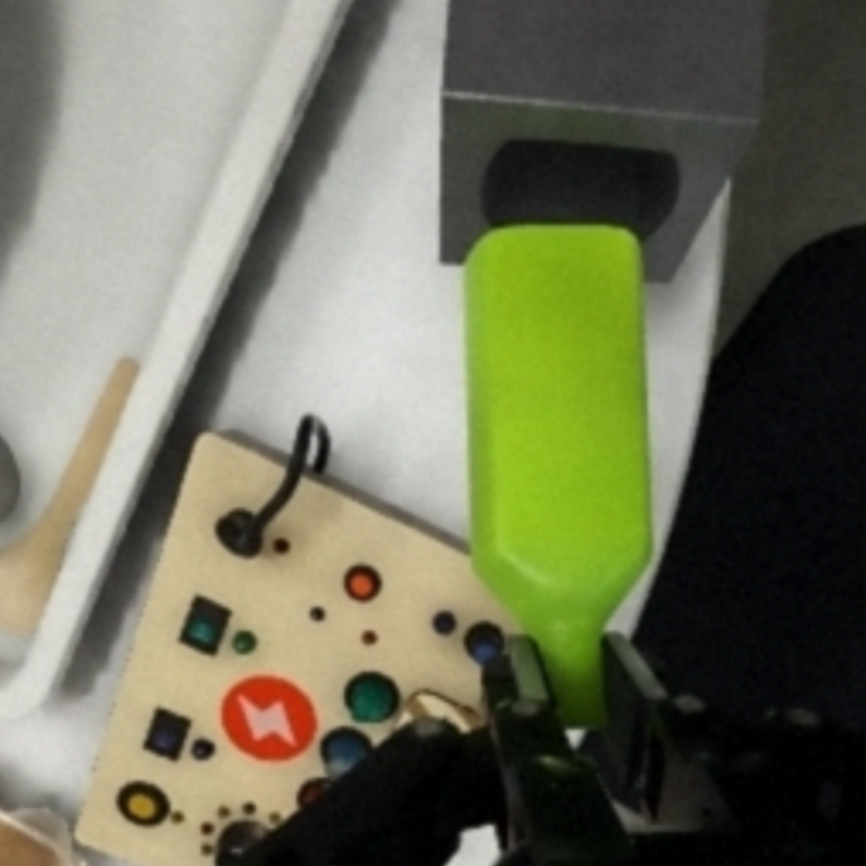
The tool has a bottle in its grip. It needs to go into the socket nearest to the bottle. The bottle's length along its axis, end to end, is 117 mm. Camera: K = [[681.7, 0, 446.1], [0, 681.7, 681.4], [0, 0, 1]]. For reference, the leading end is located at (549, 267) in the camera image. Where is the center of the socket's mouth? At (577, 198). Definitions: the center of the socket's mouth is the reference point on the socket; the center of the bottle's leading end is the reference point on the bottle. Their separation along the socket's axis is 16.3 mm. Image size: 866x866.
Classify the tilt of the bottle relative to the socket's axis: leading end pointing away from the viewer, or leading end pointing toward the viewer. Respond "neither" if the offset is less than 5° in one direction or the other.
neither

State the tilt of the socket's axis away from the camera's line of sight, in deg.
51.3°

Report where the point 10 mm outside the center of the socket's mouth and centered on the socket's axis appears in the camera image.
(574, 236)

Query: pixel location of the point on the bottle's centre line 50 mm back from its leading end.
(556, 458)

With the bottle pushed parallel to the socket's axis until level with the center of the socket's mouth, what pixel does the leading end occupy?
(554, 206)

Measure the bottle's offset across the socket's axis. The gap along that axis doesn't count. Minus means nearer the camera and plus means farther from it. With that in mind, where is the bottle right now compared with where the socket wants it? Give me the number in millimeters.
+2.5 mm

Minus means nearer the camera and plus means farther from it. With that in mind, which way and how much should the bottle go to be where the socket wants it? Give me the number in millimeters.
-2.5 mm

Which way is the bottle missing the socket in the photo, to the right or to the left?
It's missing it to the left.

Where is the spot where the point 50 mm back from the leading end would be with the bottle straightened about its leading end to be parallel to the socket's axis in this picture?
(536, 460)
